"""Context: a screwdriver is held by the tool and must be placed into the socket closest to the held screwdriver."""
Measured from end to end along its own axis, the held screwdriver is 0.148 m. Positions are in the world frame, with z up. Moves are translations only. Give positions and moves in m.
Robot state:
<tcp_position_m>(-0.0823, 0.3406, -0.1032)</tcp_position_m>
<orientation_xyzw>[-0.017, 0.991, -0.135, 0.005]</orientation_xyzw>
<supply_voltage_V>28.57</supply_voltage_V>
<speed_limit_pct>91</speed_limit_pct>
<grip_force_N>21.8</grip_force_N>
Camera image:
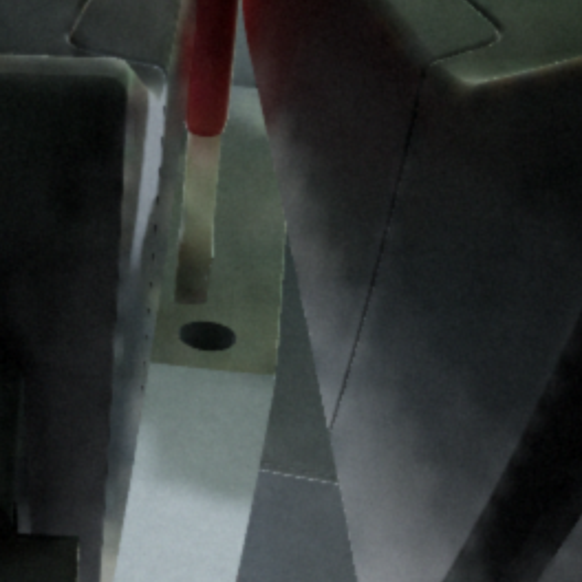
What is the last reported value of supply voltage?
28.57 V
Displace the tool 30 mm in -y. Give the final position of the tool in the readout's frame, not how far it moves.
(-0.0823, 0.3106, -0.1032)
